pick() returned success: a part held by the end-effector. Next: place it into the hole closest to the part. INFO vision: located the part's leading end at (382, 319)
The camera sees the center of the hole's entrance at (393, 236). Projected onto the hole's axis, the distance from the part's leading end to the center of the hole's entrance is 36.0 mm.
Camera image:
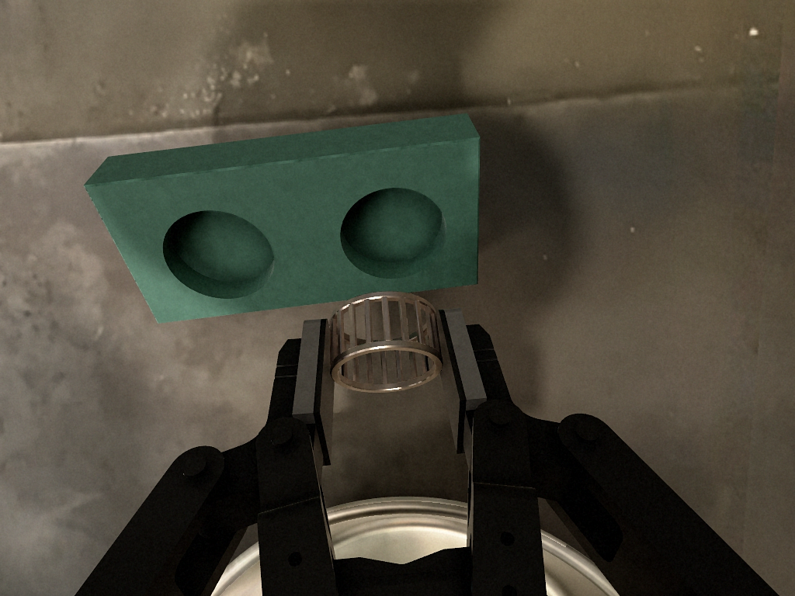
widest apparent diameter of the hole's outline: 107 px
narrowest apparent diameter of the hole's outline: 90 px
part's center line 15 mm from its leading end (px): (386, 362)
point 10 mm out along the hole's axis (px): (396, 251)
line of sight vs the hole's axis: 32.8°
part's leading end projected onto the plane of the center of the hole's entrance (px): (377, 254)

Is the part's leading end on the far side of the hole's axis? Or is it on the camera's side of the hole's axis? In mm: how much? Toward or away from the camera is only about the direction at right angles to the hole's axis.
far side, 6.9 mm

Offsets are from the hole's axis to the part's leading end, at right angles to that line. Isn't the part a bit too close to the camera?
No

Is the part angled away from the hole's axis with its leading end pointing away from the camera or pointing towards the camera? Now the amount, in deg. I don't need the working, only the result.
towards, 18.8°

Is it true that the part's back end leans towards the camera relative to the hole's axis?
no
